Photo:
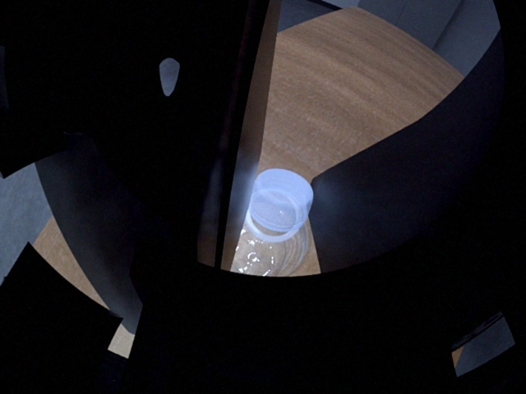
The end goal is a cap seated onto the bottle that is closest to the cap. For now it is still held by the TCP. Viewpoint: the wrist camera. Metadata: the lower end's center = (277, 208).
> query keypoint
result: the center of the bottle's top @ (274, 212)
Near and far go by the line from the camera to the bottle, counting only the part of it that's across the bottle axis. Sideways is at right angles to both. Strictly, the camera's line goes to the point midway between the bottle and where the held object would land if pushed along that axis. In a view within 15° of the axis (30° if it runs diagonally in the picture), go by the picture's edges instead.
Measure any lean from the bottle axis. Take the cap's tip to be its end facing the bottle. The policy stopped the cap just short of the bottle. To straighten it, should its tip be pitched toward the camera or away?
Its tip should be pitched away from the camera.

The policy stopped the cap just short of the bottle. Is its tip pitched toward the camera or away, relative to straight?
Its tip is pitched toward the camera.

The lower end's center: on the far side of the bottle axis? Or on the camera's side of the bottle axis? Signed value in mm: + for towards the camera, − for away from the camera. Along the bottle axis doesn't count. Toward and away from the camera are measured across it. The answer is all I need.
+0.3

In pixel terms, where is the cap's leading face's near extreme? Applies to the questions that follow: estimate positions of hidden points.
(267, 228)

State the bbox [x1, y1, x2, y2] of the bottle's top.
[243, 186, 302, 242]

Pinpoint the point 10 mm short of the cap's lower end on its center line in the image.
(283, 191)

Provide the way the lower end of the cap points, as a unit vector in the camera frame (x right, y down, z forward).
[-0.21, 0.74, 0.64]

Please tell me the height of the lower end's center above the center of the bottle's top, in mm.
7.9 mm

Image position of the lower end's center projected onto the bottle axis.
(276, 207)

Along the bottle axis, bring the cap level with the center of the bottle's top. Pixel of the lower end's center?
(274, 213)

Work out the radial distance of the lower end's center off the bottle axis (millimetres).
0.7 mm

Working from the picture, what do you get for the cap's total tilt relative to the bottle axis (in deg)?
26°
